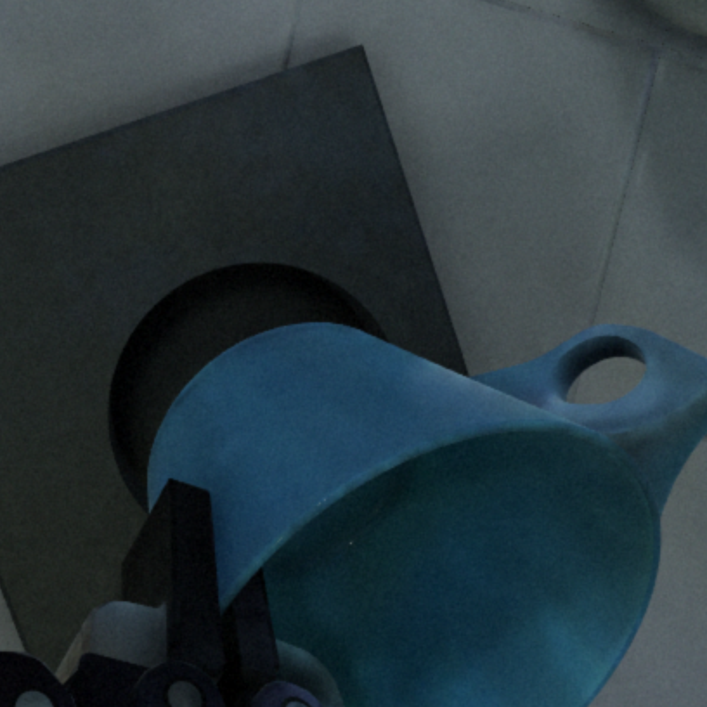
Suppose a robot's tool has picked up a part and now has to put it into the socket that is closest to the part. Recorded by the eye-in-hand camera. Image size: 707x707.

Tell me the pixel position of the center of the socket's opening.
(259, 411)

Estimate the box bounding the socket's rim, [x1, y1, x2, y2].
[108, 262, 404, 557]

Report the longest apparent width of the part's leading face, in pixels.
282 px

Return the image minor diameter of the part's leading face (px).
207 px

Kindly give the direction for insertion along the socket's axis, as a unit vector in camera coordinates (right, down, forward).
[-0.12, -0.06, 0.99]

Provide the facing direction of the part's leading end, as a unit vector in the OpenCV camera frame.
[-0.36, -0.40, 0.84]

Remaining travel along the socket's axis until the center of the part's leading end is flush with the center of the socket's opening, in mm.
19.5 mm

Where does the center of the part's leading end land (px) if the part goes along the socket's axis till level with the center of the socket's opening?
(268, 424)

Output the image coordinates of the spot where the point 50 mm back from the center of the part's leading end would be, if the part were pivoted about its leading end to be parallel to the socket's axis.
(332, 522)

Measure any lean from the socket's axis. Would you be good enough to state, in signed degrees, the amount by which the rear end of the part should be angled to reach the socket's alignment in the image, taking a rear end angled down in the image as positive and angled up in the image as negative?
-20°

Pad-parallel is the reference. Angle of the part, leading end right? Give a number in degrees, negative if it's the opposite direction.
-14

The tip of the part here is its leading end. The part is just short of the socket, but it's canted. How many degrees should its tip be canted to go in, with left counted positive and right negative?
-15°

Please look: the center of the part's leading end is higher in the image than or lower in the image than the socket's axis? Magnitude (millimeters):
Lower, 3.5 mm

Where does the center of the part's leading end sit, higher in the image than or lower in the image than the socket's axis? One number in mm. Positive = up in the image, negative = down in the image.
-3.5
